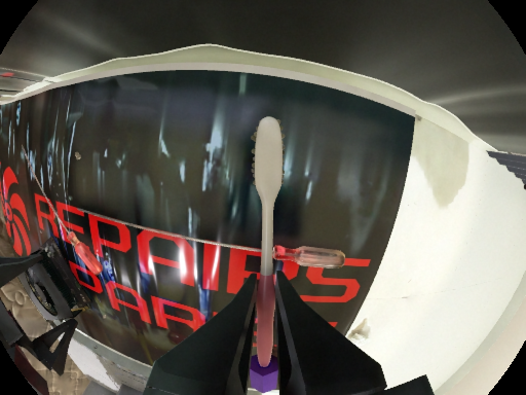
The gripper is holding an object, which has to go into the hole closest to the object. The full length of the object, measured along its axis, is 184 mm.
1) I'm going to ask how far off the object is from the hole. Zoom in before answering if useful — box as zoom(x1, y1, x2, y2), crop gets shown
zoom(210, 285, 320, 395)
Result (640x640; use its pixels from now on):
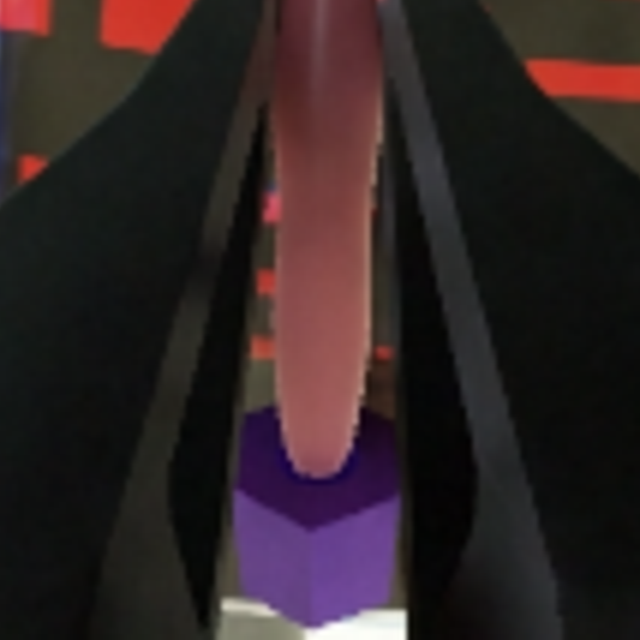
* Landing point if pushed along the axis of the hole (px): (317, 474)
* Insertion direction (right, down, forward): [0.01, 0.97, 0.23]
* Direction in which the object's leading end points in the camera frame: [-0.01, 0.95, 0.31]
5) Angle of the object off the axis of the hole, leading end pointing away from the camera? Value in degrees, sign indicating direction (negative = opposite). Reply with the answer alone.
+5
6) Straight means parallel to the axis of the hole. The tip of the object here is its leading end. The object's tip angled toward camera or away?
away
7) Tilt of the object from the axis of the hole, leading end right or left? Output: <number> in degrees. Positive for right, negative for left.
-1
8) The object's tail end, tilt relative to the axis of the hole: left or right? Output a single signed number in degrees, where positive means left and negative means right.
-1
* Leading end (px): (317, 470)
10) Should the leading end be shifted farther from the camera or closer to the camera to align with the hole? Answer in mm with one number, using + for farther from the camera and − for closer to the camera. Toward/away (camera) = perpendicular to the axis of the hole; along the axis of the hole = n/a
+3.6
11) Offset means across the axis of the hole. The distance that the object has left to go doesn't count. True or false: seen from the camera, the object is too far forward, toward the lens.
True
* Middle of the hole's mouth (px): (318, 456)
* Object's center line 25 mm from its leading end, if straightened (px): (316, 385)
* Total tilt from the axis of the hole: 5 deg
